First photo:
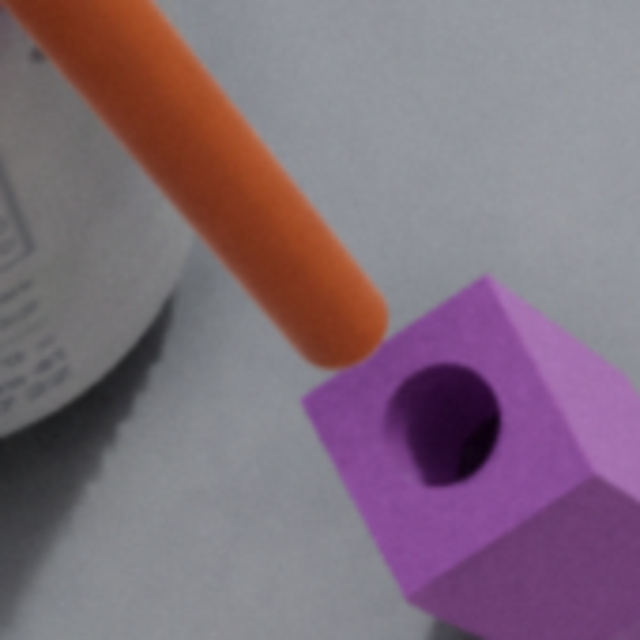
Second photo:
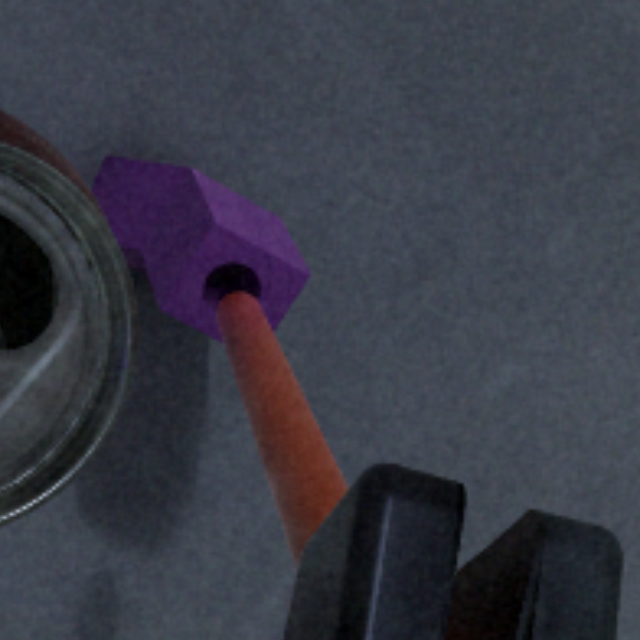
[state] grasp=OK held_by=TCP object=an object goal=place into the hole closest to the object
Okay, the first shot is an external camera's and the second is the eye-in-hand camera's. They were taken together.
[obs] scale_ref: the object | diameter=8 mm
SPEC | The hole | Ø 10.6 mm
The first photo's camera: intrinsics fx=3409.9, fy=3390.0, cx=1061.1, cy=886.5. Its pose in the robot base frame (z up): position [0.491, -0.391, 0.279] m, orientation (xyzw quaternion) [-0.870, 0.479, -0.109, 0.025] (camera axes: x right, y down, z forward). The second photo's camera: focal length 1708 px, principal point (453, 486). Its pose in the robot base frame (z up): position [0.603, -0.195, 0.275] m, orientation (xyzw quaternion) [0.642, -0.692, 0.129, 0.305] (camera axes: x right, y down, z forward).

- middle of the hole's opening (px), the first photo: (441, 425)
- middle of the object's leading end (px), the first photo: (342, 327)
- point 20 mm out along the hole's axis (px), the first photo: (331, 359)
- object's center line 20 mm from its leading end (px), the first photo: (231, 189)
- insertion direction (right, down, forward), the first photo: [0.25, 0.13, 0.96]
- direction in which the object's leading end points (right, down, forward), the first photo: [0.21, 0.35, 0.91]
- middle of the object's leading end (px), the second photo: (238, 314)
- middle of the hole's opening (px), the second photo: (231, 290)
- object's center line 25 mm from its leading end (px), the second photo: (249, 341)
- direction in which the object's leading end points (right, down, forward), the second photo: [-0.19, -0.27, 0.95]
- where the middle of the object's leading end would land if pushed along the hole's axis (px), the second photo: (223, 276)
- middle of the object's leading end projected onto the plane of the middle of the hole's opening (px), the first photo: (441, 389)

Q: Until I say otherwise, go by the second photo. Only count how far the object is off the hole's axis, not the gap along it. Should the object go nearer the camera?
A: No

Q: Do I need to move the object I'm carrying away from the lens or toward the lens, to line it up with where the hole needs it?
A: I need to move it away from the lens.

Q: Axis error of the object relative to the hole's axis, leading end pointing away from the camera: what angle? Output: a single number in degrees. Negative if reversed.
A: 13

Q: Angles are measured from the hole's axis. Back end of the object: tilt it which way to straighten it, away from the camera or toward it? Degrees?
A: Away from the camera, 13°

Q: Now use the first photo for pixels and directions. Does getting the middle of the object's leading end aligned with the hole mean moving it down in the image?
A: yes

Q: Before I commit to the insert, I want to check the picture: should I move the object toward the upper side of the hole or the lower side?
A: Move it toward the lower side in the picture.
